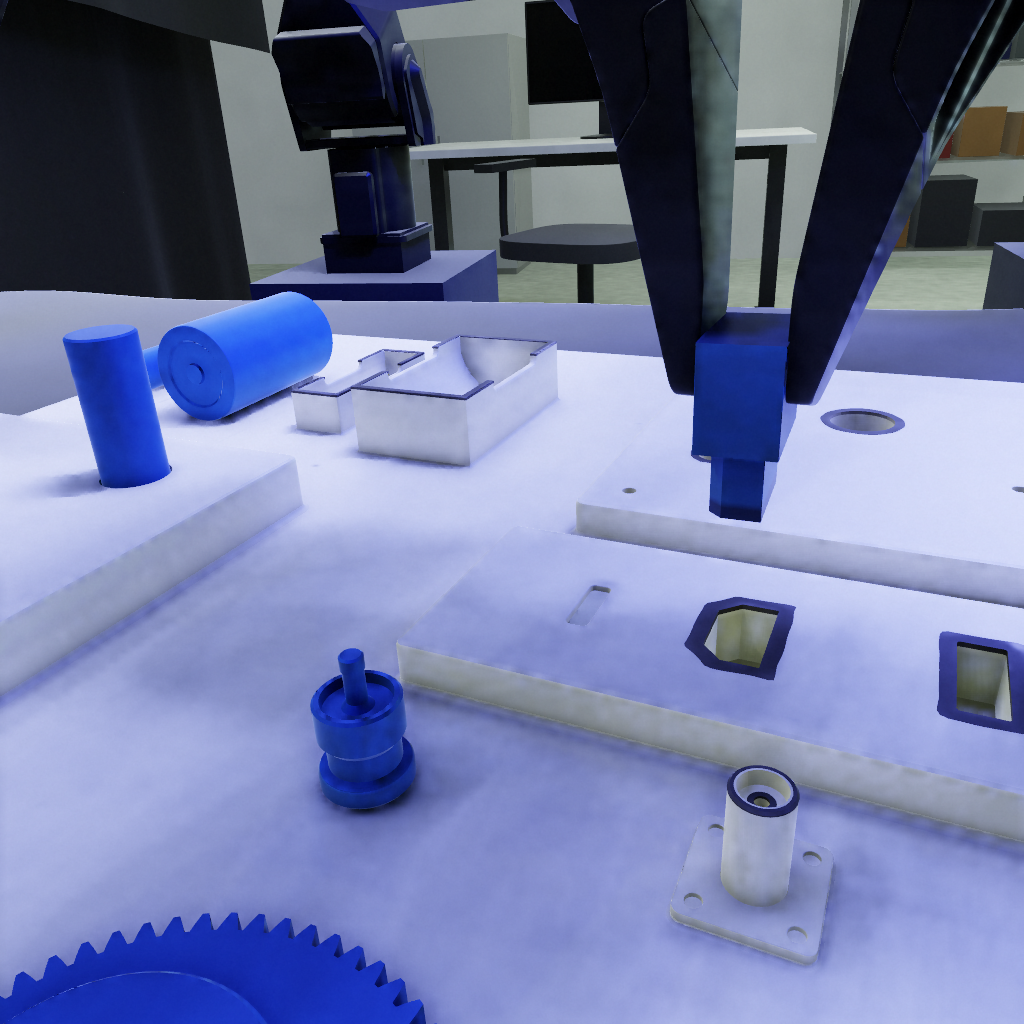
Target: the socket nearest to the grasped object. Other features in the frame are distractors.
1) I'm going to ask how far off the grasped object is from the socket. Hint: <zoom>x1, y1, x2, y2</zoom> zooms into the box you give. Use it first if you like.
<zoom>420, 220, 950, 750</zoom>
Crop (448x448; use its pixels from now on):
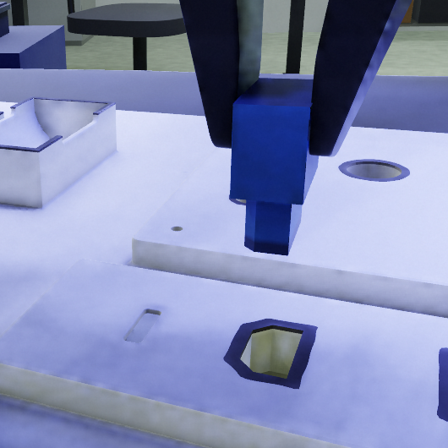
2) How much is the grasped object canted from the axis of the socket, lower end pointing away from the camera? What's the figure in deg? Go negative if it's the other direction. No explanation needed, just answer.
-1
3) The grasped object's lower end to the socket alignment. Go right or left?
right
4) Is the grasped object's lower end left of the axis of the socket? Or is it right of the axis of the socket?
left
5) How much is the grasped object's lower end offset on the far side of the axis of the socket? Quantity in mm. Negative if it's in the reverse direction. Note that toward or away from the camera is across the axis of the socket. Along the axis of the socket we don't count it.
-2.7
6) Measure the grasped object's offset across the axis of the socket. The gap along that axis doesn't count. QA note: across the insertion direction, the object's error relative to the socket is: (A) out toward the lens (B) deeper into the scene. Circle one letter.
A
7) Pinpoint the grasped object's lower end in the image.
[272, 235]
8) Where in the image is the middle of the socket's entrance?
[270, 348]
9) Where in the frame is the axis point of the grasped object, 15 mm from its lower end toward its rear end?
[277, 157]
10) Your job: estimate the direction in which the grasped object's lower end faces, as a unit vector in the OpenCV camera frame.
[0.05, 0.91, 0.41]
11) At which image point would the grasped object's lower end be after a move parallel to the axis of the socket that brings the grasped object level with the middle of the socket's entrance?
[263, 355]
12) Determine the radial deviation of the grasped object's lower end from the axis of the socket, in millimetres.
2.9
